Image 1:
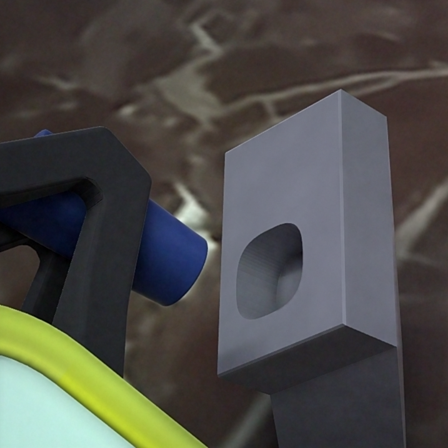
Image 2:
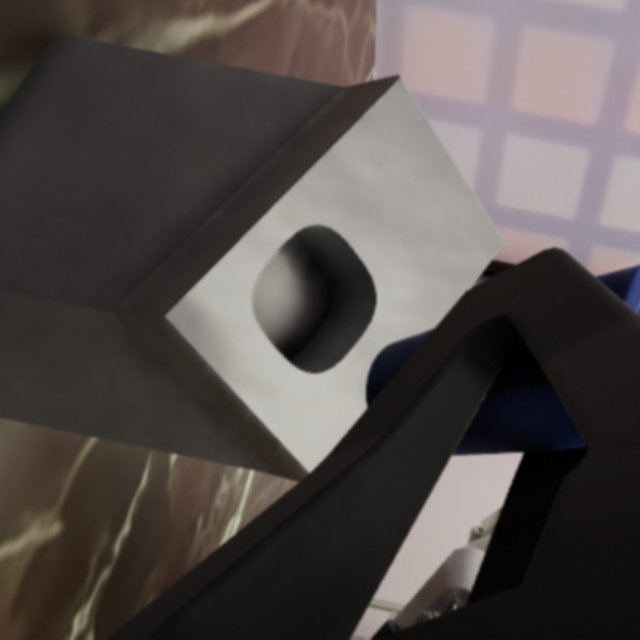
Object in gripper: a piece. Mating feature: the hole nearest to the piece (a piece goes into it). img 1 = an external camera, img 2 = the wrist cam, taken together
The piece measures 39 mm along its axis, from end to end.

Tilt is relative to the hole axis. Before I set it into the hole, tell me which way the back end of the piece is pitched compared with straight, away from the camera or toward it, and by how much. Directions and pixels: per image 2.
Away from the camera by 4.3°
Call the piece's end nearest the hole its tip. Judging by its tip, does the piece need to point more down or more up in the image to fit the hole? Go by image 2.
up
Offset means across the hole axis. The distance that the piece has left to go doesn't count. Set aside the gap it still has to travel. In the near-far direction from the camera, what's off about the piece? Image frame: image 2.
It's too near the camera.
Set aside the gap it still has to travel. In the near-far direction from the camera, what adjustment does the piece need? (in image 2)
Move it farther from the camera.
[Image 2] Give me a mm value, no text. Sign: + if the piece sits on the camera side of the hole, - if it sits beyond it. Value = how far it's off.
3.7
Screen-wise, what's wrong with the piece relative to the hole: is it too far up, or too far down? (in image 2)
It's too far down on the screen.
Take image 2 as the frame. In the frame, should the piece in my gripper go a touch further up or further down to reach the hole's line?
up
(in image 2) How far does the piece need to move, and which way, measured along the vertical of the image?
13.4 mm toward the top
